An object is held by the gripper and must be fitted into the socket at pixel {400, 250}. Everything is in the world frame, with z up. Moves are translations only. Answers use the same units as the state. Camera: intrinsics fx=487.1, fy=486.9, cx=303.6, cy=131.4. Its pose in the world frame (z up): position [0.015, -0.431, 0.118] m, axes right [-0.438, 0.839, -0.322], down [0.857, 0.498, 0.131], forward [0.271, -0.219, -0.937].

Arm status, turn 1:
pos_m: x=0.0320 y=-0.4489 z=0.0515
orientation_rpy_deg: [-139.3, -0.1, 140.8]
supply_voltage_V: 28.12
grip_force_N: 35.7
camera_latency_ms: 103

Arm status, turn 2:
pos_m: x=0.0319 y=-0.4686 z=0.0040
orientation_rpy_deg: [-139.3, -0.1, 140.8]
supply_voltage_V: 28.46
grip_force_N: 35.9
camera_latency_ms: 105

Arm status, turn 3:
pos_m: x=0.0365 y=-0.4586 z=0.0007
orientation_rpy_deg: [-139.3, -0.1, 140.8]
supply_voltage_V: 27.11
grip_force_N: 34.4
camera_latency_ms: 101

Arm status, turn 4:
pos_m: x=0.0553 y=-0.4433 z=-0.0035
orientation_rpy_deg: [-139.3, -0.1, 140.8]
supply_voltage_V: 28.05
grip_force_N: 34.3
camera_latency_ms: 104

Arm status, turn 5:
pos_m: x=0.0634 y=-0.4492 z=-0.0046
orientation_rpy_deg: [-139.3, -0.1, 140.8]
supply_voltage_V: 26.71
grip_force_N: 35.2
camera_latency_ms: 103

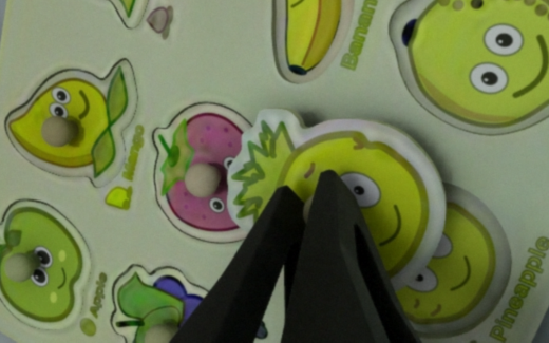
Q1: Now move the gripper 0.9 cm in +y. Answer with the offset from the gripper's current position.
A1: x=0.0000 y=0.0090 z=0.0000

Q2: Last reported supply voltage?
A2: 26.71 V

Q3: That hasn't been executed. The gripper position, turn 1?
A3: x=0.0320 y=-0.4489 z=0.0515
